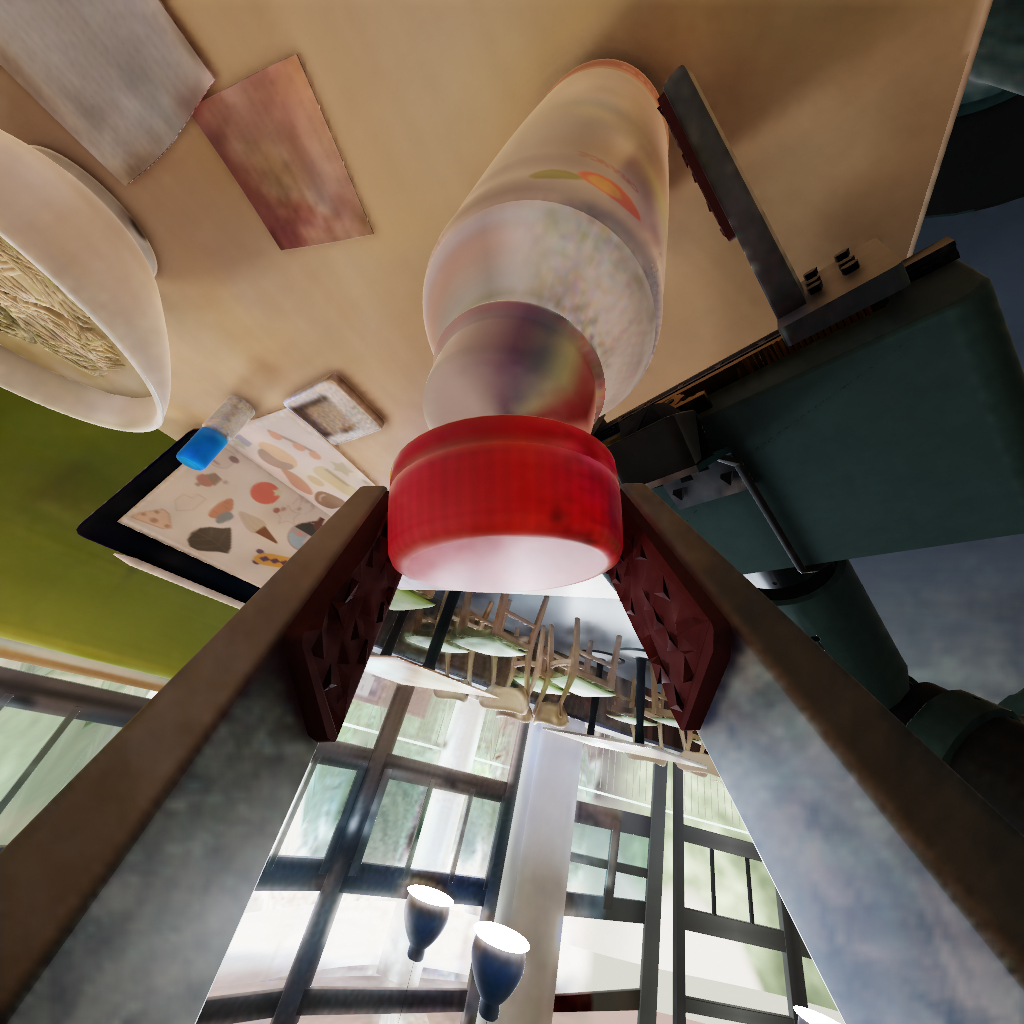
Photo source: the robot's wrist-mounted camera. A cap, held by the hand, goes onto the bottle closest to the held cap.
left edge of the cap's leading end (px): (392, 474)
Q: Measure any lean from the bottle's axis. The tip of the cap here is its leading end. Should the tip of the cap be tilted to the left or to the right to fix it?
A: The tip should be tilted to the right.
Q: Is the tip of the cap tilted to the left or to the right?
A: The tip is tilted to the left.
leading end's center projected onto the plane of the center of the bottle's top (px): (520, 432)
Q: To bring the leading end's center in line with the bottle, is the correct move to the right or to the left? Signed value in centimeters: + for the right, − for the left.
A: -0.36
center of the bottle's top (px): (503, 429)
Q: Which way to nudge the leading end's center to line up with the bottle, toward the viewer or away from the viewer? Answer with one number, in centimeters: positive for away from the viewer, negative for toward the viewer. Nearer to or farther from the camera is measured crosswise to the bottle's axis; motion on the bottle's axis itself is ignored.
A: 0.09
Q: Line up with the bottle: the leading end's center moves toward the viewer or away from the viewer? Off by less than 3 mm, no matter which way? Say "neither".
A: neither
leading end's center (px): (504, 482)
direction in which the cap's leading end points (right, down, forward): [-0.03, -0.91, 0.41]
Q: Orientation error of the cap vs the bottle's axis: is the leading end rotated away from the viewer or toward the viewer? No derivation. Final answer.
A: toward
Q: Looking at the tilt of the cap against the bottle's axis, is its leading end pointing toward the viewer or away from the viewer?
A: toward
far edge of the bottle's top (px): (489, 477)
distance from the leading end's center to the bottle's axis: 0.37 cm
